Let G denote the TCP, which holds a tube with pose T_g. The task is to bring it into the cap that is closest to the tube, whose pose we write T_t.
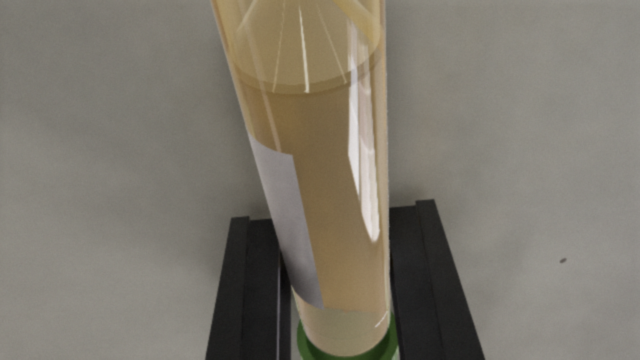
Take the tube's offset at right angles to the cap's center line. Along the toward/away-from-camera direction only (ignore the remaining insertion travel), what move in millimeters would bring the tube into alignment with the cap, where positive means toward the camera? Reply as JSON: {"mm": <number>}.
{"mm": -2.8}
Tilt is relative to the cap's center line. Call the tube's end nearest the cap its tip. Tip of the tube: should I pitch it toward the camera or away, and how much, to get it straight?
Toward, 4°
